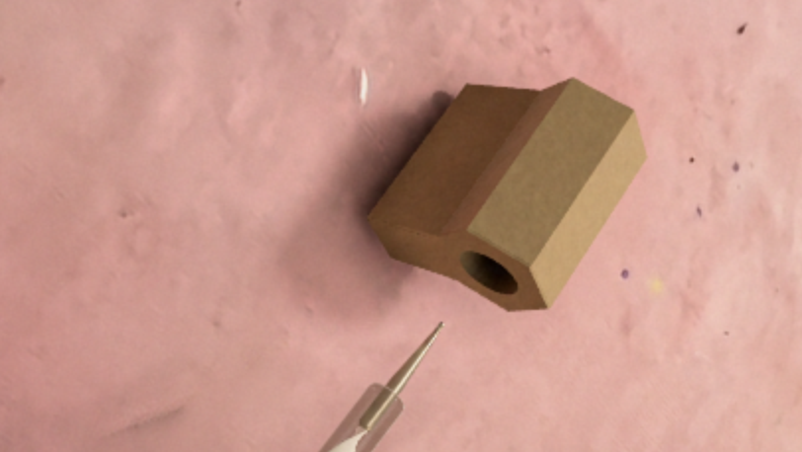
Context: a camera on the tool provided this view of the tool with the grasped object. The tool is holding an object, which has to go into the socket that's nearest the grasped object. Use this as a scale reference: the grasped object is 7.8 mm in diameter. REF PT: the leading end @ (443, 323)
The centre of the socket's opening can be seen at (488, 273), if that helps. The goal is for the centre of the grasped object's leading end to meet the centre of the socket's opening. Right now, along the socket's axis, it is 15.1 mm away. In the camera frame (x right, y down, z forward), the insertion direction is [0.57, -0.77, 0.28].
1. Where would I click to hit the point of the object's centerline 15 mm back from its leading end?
(395, 386)
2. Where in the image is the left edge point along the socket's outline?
(460, 254)
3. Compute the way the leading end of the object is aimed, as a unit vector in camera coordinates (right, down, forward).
[0.61, -0.77, 0.19]
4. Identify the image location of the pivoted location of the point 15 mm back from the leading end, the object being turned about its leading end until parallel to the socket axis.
(399, 387)
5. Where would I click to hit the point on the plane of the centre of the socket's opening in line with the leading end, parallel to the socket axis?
(485, 261)
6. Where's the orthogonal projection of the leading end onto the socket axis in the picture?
(447, 333)
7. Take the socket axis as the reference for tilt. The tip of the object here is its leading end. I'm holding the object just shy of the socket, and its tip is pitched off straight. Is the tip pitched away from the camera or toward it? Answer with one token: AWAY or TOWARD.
TOWARD
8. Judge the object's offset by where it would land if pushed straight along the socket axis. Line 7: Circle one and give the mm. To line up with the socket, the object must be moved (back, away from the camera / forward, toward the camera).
Back, away from the camera, 4 mm
